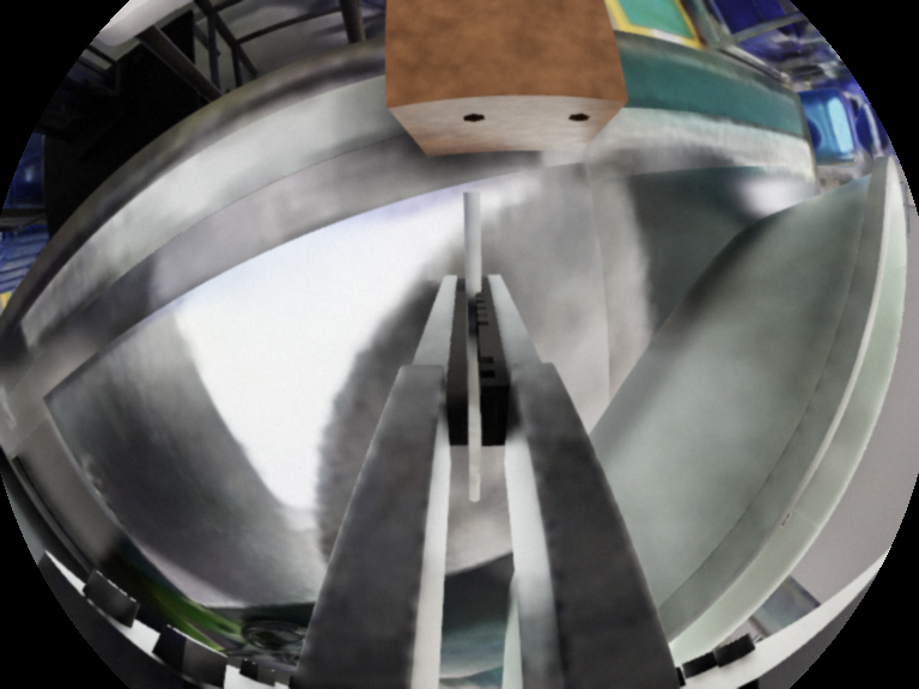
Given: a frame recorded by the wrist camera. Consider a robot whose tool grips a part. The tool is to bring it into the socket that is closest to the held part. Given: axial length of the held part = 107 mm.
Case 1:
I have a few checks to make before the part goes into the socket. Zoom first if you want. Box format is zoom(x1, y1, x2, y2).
zoom(340, 100, 640, 400)
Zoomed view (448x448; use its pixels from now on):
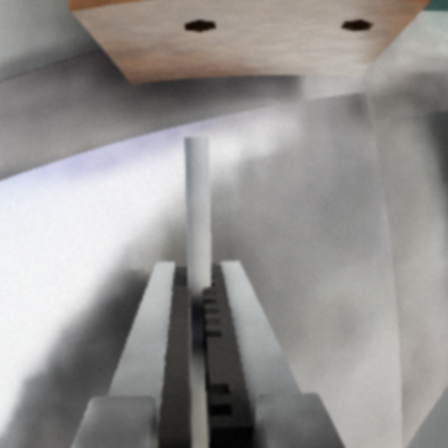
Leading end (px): (196, 136)
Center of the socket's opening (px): (199, 26)

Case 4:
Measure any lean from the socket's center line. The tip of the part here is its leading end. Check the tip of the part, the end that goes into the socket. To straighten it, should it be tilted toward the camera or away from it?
Away from it

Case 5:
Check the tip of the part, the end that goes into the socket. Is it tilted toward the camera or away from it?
Toward the camera
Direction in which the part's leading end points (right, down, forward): [-0.03, -0.89, -0.45]
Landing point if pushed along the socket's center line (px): (189, 30)

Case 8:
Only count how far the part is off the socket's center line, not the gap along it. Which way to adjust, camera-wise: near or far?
Near.

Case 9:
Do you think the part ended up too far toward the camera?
No

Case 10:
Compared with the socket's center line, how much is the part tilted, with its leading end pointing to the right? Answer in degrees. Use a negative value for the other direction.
2.2

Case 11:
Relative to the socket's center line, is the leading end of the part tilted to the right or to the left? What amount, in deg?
Right, 2.2°
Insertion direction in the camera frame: [-0.06, -0.96, -0.29]
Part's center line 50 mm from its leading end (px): (200, 413)
